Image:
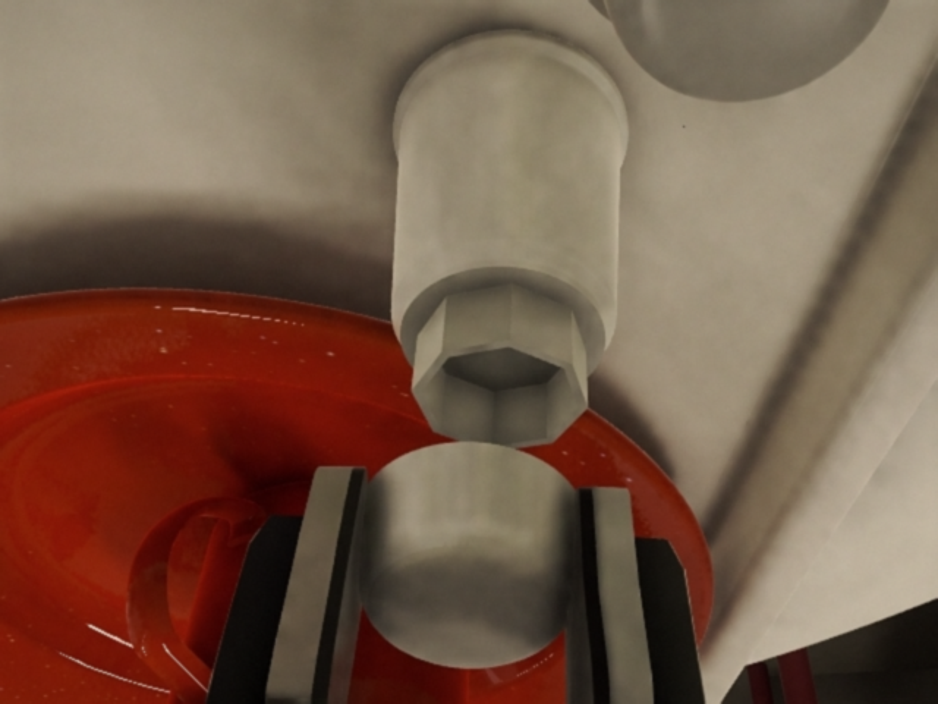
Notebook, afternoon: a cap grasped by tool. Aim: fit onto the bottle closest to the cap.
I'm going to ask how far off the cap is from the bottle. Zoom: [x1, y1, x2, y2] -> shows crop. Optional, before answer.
[250, 180, 730, 660]
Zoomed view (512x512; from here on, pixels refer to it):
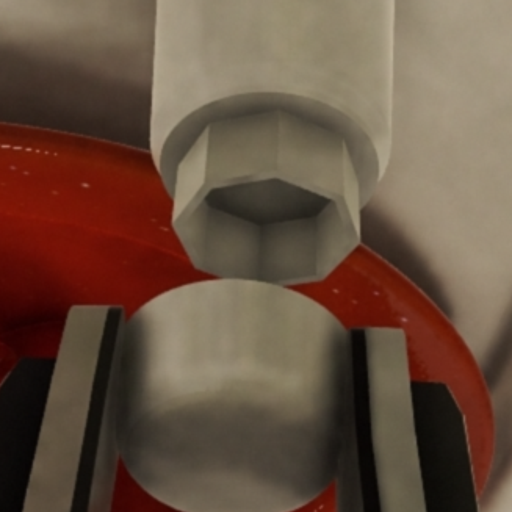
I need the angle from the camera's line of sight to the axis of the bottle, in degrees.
51°
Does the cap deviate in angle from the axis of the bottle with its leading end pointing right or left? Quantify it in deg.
0°
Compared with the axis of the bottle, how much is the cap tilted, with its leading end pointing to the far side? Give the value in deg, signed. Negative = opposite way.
9
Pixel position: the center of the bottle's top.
(266, 234)
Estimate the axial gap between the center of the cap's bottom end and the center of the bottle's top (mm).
17.8 mm
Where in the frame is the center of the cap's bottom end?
(235, 365)
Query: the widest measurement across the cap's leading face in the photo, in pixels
242 px
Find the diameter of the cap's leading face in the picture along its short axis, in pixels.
161 px
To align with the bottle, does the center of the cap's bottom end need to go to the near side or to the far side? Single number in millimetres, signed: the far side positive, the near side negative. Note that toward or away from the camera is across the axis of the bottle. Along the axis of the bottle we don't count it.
-6.3
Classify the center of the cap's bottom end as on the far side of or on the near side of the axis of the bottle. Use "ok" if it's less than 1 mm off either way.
far side
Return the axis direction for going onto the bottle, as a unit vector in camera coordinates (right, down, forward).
[0.05, -0.74, 0.67]
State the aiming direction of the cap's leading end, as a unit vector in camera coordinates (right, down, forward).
[0.04, -0.63, 0.77]
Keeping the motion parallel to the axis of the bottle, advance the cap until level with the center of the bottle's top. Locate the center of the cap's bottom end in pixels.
(241, 260)
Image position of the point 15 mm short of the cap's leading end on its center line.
(230, 458)
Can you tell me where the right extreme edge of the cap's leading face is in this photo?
(356, 371)
